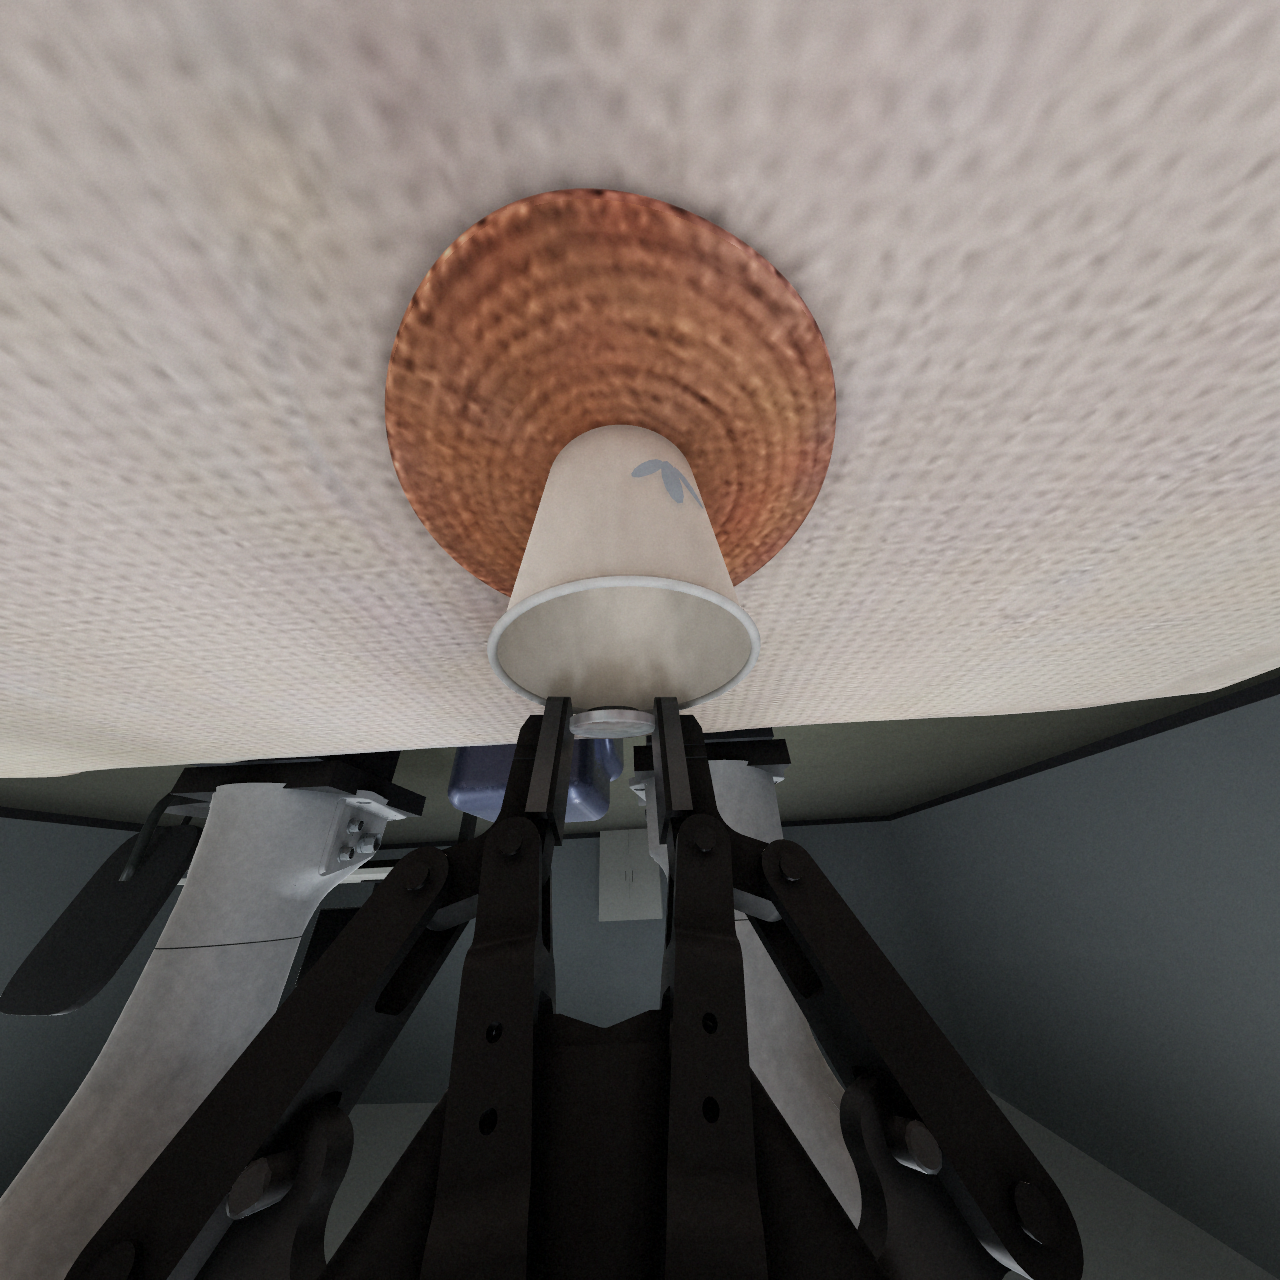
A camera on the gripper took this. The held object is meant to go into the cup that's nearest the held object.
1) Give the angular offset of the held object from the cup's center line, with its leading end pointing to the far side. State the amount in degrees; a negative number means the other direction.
-9

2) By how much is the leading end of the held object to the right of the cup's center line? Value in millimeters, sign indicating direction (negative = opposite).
-4.2

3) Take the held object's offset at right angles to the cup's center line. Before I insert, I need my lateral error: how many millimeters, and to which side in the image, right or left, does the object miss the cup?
4.2 mm, left

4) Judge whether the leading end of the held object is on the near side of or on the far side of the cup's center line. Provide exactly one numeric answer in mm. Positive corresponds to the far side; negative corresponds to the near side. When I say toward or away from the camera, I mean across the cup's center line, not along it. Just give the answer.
+24.5

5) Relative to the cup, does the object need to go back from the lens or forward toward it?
Forward toward the lens, 24.5 mm.
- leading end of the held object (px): [612, 712]
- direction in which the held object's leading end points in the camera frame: [-0.03, -0.92, 0.40]
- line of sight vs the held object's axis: 77 degrees
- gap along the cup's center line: 2.4 mm
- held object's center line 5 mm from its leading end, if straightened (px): [612, 726]
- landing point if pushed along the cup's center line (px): [612, 705]
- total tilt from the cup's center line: 9 degrees
